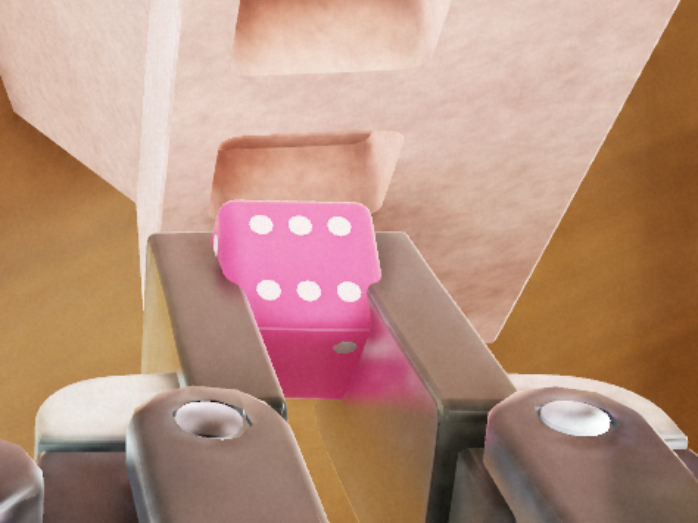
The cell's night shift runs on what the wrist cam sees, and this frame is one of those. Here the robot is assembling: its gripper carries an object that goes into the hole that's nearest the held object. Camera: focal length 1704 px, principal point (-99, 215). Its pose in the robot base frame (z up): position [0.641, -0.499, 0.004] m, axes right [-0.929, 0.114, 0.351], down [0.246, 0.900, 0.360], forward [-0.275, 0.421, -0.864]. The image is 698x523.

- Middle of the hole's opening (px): (302, 178)
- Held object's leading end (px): (281, 237)
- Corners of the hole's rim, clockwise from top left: (219, 136), (407, 129), (378, 215), (206, 222)
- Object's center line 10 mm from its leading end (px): (293, 327)
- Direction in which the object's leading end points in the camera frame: [0.02, -0.81, 0.58]
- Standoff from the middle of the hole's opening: 8 mm
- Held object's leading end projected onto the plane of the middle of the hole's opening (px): (273, 163)
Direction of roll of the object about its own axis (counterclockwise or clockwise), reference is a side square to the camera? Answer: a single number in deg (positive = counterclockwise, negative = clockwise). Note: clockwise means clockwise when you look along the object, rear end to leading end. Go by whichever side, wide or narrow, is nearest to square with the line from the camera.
-14.6
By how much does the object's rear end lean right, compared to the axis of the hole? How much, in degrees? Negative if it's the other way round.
+0.9
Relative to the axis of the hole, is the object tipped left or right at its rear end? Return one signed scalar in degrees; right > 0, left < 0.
+0.9
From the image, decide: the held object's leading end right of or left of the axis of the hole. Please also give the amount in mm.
Left, 3 mm
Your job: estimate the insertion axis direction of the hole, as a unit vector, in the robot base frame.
[-0.35, -0.60, -0.72]
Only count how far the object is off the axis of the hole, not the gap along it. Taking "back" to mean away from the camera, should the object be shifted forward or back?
back
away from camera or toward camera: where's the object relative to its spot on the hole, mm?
toward camera, 4 mm
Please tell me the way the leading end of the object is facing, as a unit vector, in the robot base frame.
[-0.38, -0.49, -0.79]
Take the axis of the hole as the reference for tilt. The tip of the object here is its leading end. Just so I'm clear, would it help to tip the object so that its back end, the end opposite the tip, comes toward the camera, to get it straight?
No
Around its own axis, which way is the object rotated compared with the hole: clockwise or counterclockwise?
Clockwise
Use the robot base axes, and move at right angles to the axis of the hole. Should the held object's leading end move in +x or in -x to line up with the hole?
-x
